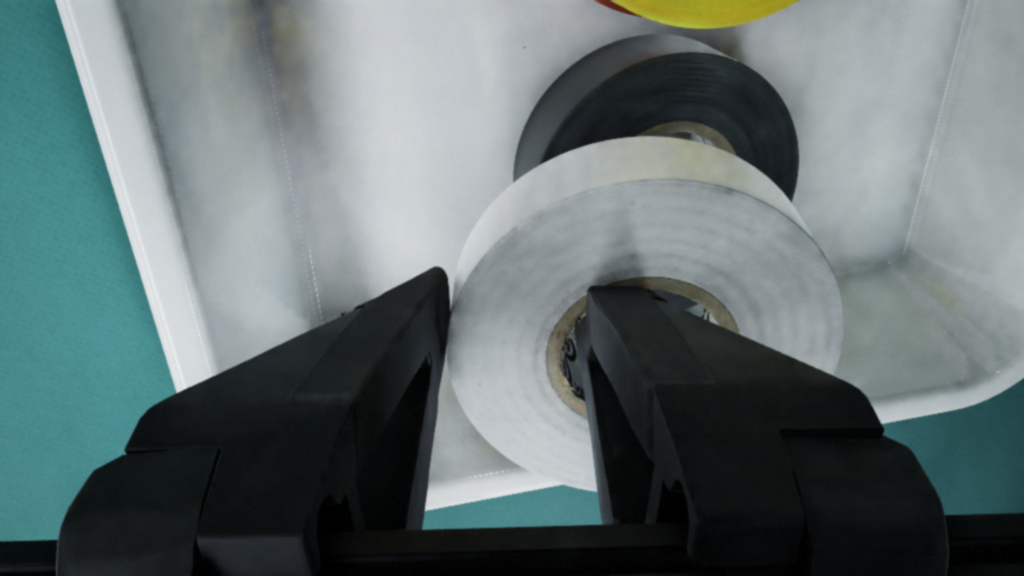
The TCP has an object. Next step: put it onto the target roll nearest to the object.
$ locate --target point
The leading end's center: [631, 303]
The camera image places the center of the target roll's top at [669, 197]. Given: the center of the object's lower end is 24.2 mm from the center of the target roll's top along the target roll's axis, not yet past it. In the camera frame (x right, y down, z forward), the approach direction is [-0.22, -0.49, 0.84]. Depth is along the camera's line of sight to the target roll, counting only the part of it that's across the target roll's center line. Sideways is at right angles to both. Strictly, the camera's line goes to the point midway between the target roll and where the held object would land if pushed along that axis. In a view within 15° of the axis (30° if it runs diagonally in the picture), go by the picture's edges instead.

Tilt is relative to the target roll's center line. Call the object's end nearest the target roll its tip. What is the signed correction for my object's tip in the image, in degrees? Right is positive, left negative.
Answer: -12°
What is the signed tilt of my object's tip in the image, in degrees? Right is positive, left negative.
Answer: 12°
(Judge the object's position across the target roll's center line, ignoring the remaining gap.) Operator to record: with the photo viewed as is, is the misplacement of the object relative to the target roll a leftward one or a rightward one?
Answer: Leftward
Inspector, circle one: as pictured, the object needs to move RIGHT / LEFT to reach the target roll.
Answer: Right
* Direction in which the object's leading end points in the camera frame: [0.01, -0.55, 0.84]
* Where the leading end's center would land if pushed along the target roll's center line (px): [596, 252]
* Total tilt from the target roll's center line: 14°
